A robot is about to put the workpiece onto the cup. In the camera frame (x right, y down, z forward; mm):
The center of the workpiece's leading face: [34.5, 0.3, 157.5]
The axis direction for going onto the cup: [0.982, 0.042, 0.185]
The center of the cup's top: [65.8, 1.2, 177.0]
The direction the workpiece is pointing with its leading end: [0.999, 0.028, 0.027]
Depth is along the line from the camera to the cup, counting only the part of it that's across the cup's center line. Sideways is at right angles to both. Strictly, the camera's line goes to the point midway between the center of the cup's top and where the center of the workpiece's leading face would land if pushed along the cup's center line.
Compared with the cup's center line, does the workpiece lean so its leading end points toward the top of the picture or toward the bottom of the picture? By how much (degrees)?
up, 1°
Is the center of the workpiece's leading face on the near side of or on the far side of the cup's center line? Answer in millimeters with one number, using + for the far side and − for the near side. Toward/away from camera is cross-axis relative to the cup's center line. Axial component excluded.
-13
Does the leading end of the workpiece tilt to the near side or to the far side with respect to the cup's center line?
near side
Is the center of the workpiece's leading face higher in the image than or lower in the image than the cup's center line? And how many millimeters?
0 mm
